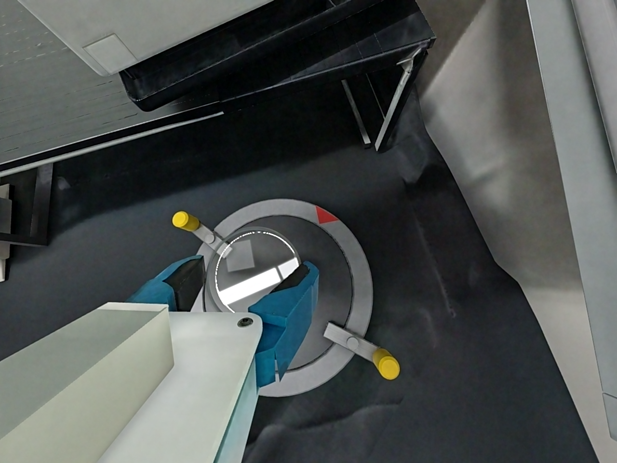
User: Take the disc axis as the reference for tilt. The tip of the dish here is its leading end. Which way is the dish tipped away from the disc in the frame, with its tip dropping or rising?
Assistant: rising
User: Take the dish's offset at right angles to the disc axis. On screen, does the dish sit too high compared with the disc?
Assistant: Yes
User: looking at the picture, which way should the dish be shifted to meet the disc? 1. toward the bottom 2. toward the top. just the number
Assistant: 1
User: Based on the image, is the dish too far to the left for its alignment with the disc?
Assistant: Yes
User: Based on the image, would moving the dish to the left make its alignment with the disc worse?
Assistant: Yes
